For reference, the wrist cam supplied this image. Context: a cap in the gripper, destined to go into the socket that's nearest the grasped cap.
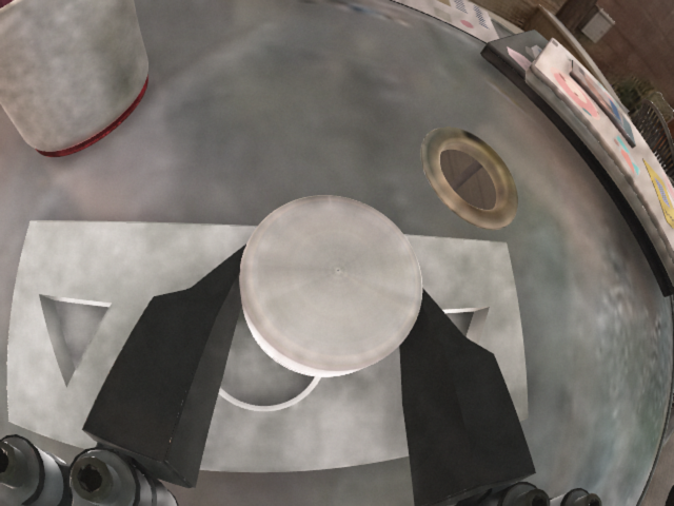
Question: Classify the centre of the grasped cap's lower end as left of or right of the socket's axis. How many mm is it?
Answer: right, 15.8 mm
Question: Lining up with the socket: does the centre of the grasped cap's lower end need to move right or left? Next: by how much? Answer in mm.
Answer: left, 15.8 mm
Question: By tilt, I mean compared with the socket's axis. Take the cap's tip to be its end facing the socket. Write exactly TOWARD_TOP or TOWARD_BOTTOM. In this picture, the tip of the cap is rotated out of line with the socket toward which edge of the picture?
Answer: TOWARD_BOTTOM
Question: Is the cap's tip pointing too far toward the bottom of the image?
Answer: Yes
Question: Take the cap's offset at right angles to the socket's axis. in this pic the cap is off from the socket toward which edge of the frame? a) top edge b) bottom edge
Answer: a
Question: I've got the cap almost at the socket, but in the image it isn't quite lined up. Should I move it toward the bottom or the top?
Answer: bottom
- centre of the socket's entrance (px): (262, 345)
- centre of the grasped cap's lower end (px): (323, 296)
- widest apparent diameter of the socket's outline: 133 px
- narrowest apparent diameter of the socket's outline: 129 px
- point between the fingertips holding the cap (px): (330, 259)
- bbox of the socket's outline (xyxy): [196, 280, 328, 411]
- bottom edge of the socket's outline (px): (261, 411)
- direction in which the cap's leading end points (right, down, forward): [-0.21, 0.43, 0.88]
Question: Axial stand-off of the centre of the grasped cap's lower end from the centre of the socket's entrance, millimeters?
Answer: Unclear when looking along the axis: probably 16 to 27 mm. A look from the side would help.
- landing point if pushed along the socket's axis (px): (311, 309)
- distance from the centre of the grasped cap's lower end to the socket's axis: 20.3 mm
